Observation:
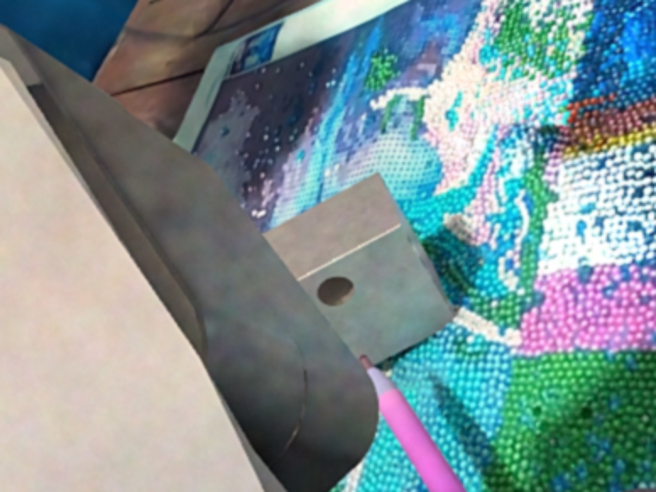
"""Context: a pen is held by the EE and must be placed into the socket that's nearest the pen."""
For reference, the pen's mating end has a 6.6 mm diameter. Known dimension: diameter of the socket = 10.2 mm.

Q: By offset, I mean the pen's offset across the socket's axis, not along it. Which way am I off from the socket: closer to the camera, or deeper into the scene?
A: Deeper into the scene.

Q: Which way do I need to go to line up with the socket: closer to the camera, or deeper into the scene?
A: Closer to the camera.

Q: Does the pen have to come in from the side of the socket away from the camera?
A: Yes

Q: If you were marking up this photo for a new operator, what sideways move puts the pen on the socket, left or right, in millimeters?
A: Left, 1.5 mm

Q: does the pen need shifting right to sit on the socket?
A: no

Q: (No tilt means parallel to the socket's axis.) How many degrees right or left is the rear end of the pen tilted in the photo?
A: 11° right.

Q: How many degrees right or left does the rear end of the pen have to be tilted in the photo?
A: 11° left.
